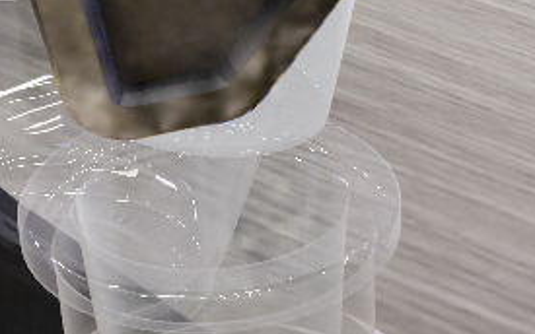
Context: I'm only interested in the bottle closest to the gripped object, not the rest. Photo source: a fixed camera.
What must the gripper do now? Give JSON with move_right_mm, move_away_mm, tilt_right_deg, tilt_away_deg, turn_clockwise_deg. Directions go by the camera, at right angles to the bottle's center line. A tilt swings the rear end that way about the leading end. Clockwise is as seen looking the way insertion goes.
{"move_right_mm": 0.1, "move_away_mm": 0.2, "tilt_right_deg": -9, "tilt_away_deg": -1, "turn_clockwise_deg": 0}
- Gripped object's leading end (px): (202, 94)
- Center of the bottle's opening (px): (211, 191)
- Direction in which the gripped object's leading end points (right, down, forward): [-0.22, 0.83, 0.51]
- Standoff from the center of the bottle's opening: 9.8 mm
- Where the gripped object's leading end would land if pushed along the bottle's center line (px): (210, 192)
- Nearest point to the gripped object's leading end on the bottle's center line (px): (203, 93)
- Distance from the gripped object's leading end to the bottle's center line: 0.2 mm
